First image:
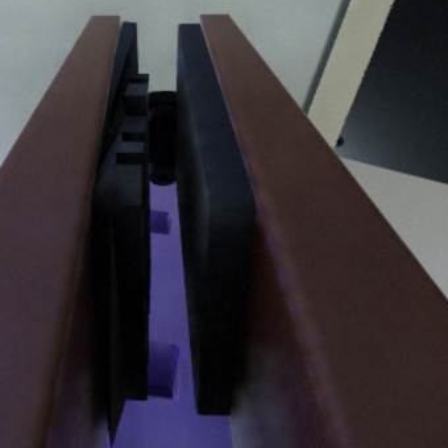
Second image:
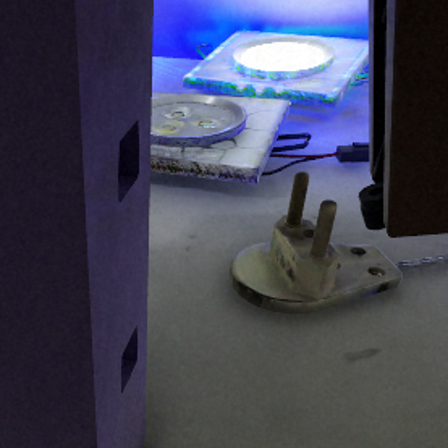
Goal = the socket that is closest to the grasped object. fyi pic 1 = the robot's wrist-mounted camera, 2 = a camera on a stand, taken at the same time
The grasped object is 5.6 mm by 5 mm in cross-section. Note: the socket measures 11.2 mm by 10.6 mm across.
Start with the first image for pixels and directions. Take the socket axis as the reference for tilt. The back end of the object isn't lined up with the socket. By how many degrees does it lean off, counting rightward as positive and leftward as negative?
-4.0°

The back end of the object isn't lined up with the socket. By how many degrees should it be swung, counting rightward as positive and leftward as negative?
+4.0°

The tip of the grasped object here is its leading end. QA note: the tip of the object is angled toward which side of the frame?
Right

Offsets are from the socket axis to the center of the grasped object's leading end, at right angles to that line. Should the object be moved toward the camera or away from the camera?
toward the camera

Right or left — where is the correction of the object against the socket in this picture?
Right

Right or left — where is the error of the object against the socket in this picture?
Left

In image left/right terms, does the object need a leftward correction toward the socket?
No

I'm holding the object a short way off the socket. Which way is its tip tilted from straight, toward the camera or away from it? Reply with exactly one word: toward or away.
away

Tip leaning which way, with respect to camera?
Away from the camera.
